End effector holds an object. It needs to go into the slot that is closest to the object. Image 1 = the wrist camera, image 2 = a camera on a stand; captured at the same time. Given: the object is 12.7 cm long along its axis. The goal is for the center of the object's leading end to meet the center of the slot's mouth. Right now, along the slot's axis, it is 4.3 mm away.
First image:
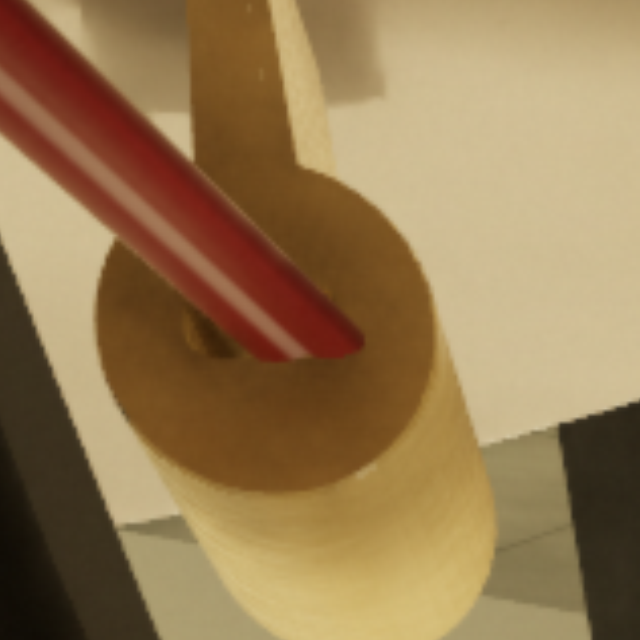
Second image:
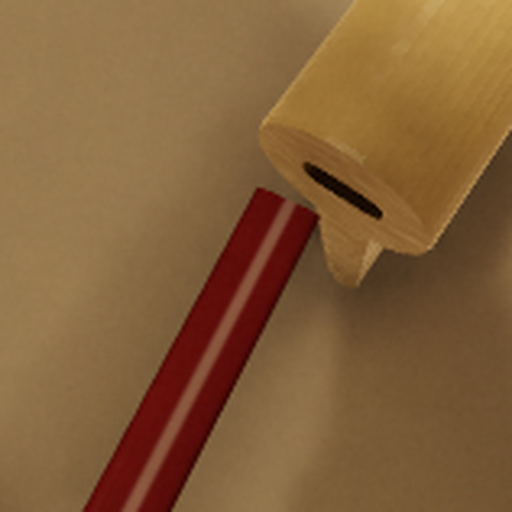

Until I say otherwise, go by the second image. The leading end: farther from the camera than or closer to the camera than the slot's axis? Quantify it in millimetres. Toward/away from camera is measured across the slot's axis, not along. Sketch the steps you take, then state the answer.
The second image: leading end at [288, 203], slot at [342, 190]
The first image: leading end at [306, 342], slot at [260, 320]
Let g be the gap along the axis, d the offset away from the second image's camera, and s the offset to the right in the second image
s ≈ -3.1 mm
In the second image it looks 3.5 mm out along the axis: 0.96 g + 0.29 d = 3.5
In the first image it looks -1.8 mm out along the axis: 0.32 g + 0.82 d + 0.48 s = -1.8
Solving: g = 4.3 mm, d = -2.0 mm
Final answer: 2.0 mm closer

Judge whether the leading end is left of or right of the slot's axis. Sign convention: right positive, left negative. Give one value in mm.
-3.1

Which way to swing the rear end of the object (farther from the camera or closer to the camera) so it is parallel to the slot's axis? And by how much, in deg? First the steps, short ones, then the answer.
If it were straight, the object would be seen about 75° from end-on
It's seen about 71° from end-on
Its rear end leans 75 - 71 = 4° closer to the camera, so its leading end points farther from the camera
Final answer: 4° farther

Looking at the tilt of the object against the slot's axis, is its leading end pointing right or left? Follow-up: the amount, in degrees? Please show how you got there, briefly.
Leading end at [288, 203]
20 mm back along its center line: [175, 418]
If it were straight, that would be at [143, 401]
The difference has a component of 36.0 px right
At about 12.78 px/mm, that's 36.0 / 12.78 = 2.8 mm
Its rear end leans asin(2.8 / 20) = 8° that way, so its leading end points left
Final answer: 8° left
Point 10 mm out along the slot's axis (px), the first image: [232, 257]
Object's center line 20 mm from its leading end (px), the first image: [186, 231]
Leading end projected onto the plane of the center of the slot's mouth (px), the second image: [316, 163]
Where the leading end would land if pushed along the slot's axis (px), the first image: [317, 368]
